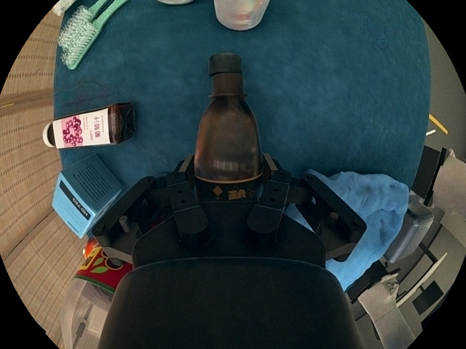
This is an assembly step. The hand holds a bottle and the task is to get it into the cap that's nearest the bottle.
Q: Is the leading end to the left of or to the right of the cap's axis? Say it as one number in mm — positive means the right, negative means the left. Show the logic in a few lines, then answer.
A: Leading end at (227, 76), cap at (225, 74)
Gap along the axis ≈ 4.9 mm
Pushed straight in, it lands at (227, 70)
Its miss has a component of 2.6 px to the right
Scale that way ≈ 1.16 px/mm
Offset = 2.6 / 1.16 = 2.2 mm
=> +2.2
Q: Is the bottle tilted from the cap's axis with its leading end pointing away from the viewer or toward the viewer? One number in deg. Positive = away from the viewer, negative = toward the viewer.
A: +4
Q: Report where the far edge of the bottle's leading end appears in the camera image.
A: (227, 79)
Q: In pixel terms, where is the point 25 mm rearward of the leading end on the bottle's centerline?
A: (228, 105)
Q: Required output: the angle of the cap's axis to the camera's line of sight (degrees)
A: 79°
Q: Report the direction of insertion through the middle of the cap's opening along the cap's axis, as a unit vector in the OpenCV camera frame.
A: [-0.01, -0.92, -0.39]
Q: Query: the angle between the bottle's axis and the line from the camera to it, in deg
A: 76°
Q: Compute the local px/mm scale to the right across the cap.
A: 1.1
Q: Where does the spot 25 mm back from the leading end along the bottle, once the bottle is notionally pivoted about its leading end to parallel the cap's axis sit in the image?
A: (228, 105)
